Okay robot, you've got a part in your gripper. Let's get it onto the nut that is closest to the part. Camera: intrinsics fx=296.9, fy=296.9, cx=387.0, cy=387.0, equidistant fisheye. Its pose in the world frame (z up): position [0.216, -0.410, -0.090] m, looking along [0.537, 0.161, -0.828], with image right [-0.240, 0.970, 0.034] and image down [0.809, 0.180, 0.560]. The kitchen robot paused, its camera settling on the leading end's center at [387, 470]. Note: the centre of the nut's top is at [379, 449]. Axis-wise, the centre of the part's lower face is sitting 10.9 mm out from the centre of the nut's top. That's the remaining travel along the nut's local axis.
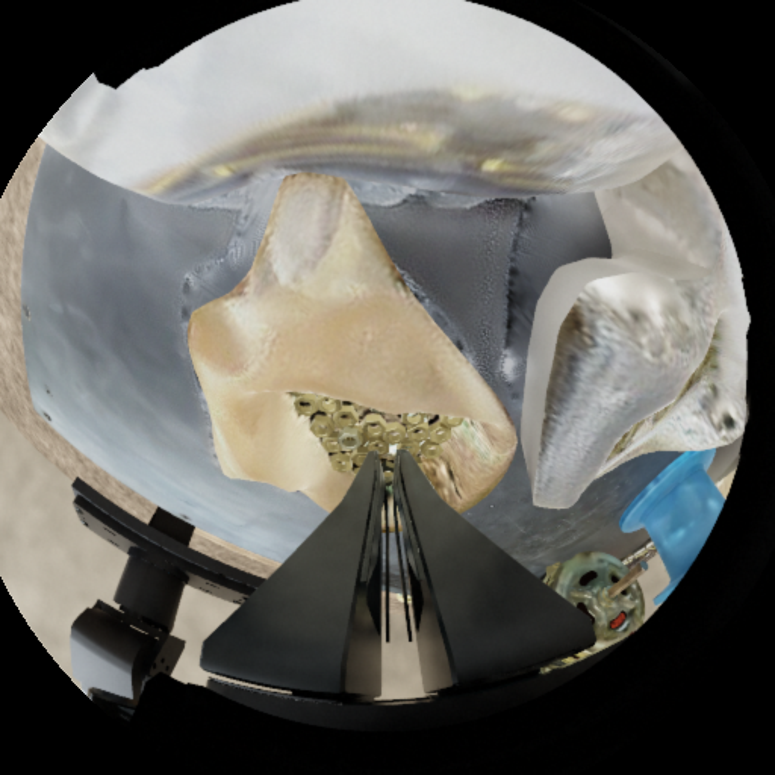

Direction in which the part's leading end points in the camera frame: [-0.03, -0.28, 0.96]
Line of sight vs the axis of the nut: 45.9 deg
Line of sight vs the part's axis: 32.3 deg
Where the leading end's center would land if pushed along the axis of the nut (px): [386, 449]
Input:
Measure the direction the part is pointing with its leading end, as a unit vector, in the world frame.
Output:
[0.30, 0.07, -0.95]
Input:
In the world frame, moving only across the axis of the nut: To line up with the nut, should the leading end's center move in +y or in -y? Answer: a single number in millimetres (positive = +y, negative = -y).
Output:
-2.7
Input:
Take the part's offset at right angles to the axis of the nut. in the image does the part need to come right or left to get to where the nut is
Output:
left
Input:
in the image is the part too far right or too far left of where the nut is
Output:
too far right
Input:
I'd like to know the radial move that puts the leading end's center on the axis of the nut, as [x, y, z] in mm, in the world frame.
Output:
[0.4, -2.7, 0.0]
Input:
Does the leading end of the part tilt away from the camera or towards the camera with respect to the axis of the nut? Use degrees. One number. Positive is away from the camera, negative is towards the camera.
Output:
17.8
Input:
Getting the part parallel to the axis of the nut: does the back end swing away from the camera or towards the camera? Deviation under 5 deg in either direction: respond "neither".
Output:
Away
